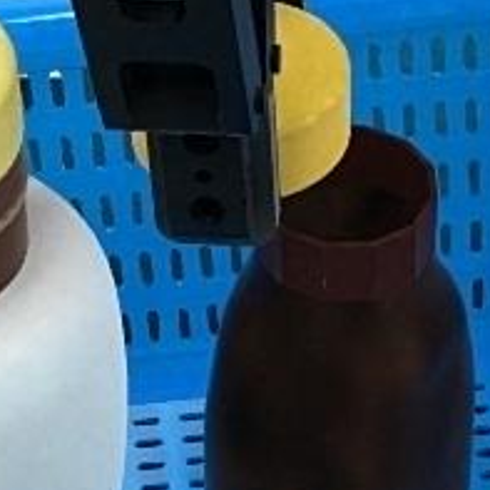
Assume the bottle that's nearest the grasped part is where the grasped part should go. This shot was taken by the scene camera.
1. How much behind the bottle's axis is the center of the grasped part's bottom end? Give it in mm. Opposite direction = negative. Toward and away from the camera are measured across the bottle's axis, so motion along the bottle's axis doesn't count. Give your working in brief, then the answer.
Leading end at (240, 131), bottle at (345, 184)
Gap along the axis ≈ 7.3 mm
Pushed straight on, it lands at (241, 160)
Its miss has a component of 23.9 px away from the viewer
Scale that way ≈ 3.51 px/mm
Offset = 23.9 / 3.51 = 6.8 mm
Answer: 6.8

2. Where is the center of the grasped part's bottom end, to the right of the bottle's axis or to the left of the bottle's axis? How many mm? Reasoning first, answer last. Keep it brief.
Leading end at (240, 131), bottle at (345, 184)
Gap along the axis ≈ 7.3 mm
Pushed straight on, it lands at (241, 160)
Its miss has a component of 103.8 px to the left
Scale that way ≈ 5.3 px/mm
Offset = 103.8 / 5.3 = 19.6 mm
Answer: Left, 19.6 mm
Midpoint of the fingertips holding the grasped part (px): (234, 126)
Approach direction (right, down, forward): [0.00, 0.69, 0.72]
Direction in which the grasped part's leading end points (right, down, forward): [0.02, 0.70, 0.72]
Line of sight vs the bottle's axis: 48°
